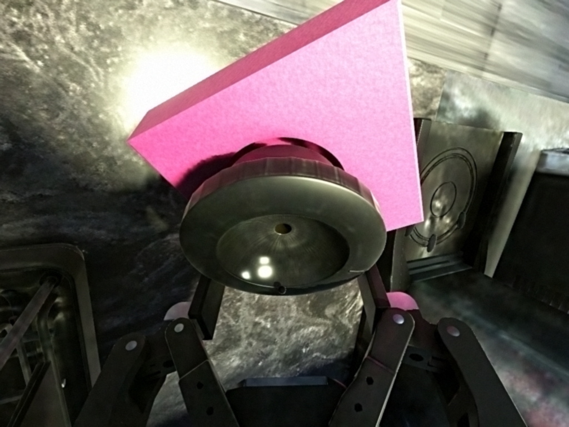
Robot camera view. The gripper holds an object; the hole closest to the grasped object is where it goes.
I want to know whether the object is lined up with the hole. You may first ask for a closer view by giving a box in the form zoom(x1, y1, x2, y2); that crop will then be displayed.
zoom(170, 60, 410, 300)
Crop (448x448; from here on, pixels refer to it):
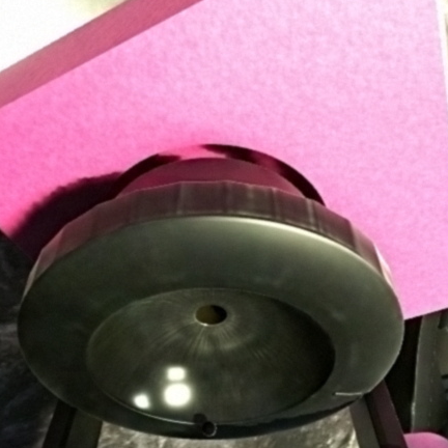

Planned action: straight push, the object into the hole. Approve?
Not yet. Shift the object 0.5 mm left and 3.0 mm to the far side. Then push it straight in.

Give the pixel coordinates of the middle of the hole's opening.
(209,252)

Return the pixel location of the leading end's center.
(210,248)

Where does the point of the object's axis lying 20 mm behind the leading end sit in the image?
(210,299)

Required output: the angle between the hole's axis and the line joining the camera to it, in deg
43.2

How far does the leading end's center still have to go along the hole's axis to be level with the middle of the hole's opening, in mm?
1.5 mm

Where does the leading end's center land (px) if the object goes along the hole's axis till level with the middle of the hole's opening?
(210,245)
